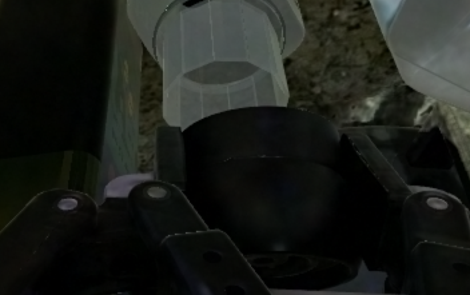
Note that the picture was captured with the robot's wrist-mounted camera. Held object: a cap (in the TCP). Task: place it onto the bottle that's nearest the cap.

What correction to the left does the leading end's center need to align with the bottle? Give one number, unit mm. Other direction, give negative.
7.9
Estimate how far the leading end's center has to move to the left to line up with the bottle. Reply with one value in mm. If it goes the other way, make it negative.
7.9
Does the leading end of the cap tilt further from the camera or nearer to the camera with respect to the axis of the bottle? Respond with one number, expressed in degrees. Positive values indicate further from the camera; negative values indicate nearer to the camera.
-17
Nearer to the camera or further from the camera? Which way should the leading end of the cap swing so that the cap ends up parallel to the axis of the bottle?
Further
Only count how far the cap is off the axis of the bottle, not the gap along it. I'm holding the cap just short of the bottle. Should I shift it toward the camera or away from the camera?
I should shift it away from the camera.
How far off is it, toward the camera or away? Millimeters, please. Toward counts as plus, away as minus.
+3.9 mm
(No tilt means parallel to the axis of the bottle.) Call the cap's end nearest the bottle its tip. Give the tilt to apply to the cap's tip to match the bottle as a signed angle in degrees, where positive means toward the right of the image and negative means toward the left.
-3°
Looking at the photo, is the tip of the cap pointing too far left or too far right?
It's pointing too far right.
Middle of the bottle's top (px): (224, 106)
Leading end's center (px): (255, 145)
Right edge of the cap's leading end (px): (338, 139)
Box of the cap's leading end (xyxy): [175, 105, 338, 176]
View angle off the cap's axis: 64 deg
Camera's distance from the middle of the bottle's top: 19.4 cm
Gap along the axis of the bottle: 22.2 mm
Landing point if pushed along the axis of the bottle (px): (248, 94)
